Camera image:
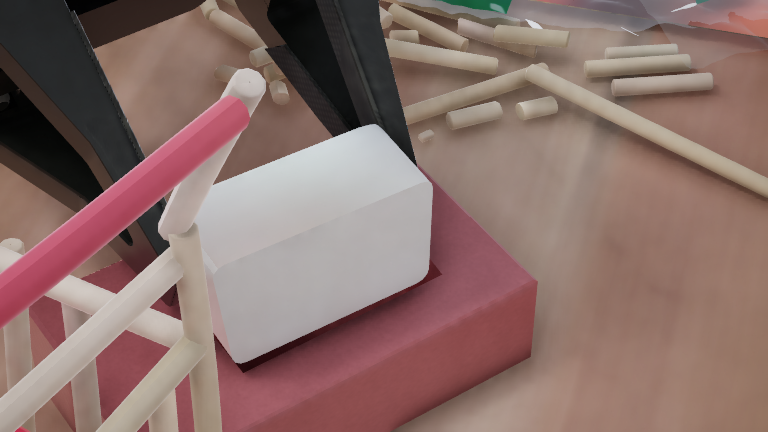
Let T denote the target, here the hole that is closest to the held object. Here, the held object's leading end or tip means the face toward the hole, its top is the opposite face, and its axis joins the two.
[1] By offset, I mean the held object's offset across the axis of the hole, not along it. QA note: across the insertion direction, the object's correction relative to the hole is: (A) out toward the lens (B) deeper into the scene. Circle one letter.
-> B
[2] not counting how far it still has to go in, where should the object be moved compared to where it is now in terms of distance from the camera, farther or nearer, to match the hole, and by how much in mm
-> farther, 4.2 mm
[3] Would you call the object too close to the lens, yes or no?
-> Yes
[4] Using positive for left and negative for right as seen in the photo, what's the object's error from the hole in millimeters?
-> +2.7 mm
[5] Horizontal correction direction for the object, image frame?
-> right
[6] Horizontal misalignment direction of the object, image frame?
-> left
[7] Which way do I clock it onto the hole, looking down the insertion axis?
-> Counterclockwise
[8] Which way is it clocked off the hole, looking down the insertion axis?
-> Clockwise
